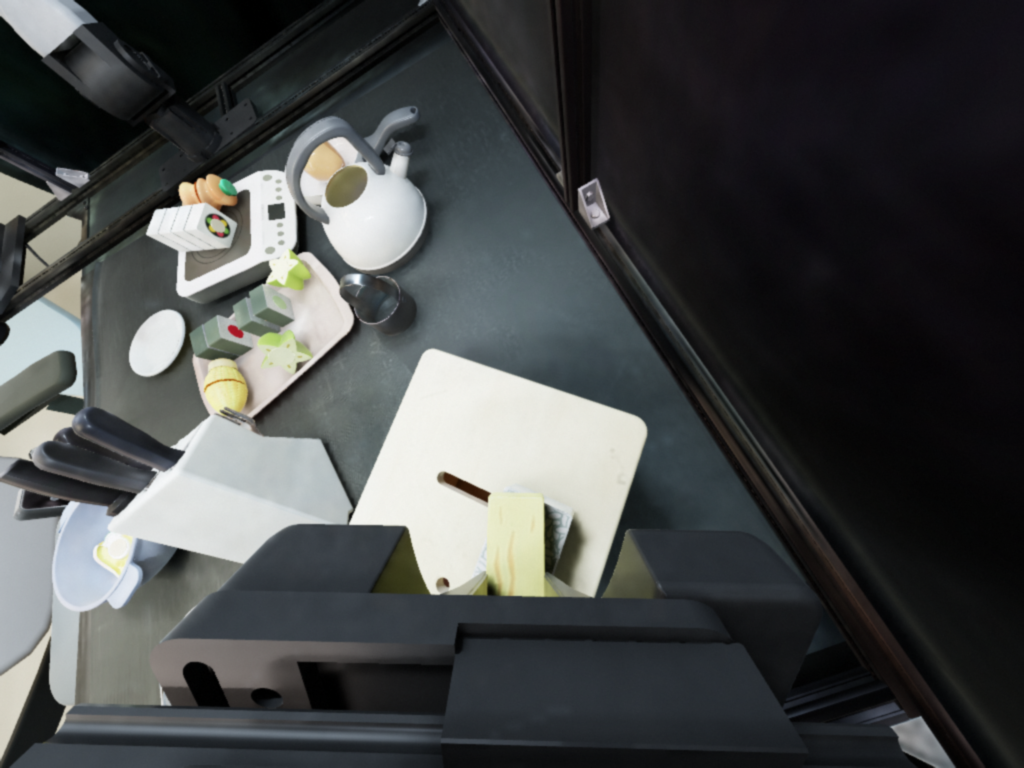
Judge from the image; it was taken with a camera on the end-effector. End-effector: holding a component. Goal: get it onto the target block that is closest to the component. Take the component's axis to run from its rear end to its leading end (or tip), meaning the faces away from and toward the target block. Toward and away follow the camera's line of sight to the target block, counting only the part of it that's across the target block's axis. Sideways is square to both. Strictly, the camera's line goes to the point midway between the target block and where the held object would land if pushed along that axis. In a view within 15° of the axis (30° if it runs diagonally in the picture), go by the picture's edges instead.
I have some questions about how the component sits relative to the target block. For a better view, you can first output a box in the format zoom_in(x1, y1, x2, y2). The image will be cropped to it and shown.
zoom_in(330, 380, 660, 710)
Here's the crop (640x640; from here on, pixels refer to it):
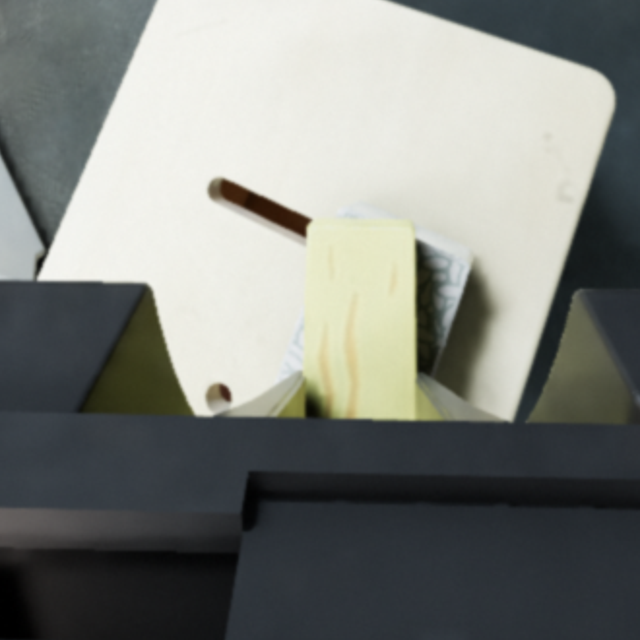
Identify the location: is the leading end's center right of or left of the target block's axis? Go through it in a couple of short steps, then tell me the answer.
Leading end at (361, 387), target block at (353, 373)
Gap along the axis ≈ 6.8 mm
Pushed straight on, it lands at (367, 376)
Its miss has a component of 13.6 px right
Scale that way ≈ 4.32 px/mm
Offset = 13.6 / 4.32 = 3.1 mm
So: Right
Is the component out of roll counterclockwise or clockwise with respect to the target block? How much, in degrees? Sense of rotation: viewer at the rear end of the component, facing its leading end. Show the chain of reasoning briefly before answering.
Across its leading end, its midline runs from (308, 385) to (415, 389)
Matched to the target block, that would run from (312, 364) to (411, 409)
So it's rolled about 20° counterclockwise
So: Counterclockwise, 20 degrees
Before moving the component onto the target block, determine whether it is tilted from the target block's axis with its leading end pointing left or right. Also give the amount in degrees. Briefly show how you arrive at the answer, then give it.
Leading end at (361, 387)
10 mm back along its center line: (359, 406)
If it were straight, that would be at (351, 404)
The difference has a component of 8.0 px right
At about 4.9 px/mm, that's 8.0 / 4.9 = 1.6 mm
Its rear end leans asin(1.6 / 10) = 9° that way, so its leading end points left
So: Left, 9 degrees
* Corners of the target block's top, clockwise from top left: (339, 208), (468, 266), (369, 560), (240, 478)
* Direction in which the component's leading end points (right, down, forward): [0.06, 0.20, 0.98]
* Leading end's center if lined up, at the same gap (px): (347, 383)
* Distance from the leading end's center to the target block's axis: 3.5 mm
